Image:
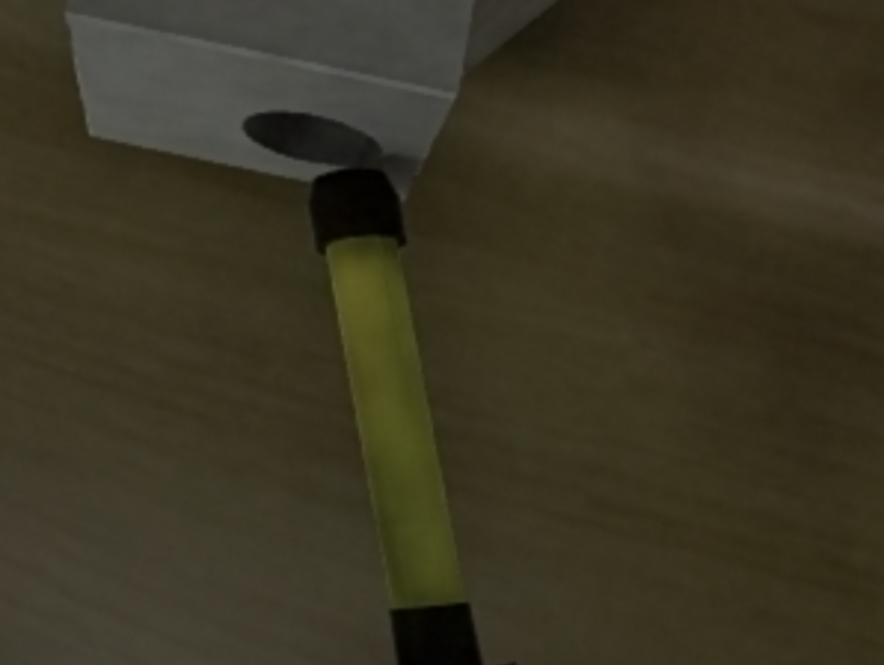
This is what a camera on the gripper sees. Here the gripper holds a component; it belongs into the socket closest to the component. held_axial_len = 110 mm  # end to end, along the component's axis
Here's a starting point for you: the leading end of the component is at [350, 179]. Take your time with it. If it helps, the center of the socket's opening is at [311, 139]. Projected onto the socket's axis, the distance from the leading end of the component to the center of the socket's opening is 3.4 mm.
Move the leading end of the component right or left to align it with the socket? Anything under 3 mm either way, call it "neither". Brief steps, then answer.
Leading end at [350, 179], socket at [311, 139]
Gap along the axis ≈ 3.4 mm
Pushed straight in, it lands at [355, 154]
Its miss has a component of 46.0 px right
Scale that way ≈ 7.97 px/mm
Offset = 46.0 / 7.97 = 5.8 mm
Final answer: left
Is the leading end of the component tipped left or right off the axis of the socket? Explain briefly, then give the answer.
Leading end at [350, 179]
50 mm back along its center line: [387, 581]
If it were straight, that would be at [274, 575]
The difference has a component of 112.7 px right
At about 8.41 px/mm, that's 112.7 / 8.41 = 13.4 mm
Its tail end leans asin(13.4 / 50) = 16° that way, so its leading end points left
Final answer: left
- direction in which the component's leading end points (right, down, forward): [-0.10, -0.96, 0.27]
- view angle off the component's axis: 74 degrees
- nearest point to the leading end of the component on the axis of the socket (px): [306, 165]
